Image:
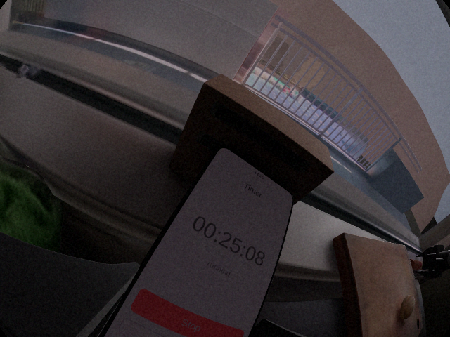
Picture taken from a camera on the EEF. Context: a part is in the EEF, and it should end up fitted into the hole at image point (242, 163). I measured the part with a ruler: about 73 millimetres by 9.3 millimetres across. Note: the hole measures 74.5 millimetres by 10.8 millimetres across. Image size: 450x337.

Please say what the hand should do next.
Tilt the part's tail end 3.5° right and 10.1° closer to the camera, pivoting on its leading end. Twist it 2.7° counterclockwise, as seen from its tail end. Shift the part 1.35 cm left. Then push it straight in.

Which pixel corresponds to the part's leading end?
(258, 171)

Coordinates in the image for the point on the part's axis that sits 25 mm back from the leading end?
(247, 197)

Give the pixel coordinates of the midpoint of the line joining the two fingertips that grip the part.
(200, 307)

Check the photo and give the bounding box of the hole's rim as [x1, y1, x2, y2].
[199, 132, 284, 191]

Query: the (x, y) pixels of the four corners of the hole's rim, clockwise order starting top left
(204, 132), (284, 184), (276, 191), (199, 142)

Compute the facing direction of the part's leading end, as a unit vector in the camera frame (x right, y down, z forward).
[0.39, -0.68, 0.62]

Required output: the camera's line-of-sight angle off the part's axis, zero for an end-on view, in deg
48.4

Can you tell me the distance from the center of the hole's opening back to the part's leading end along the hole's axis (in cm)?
0.37

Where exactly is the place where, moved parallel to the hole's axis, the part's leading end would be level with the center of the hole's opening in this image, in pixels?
(258, 169)
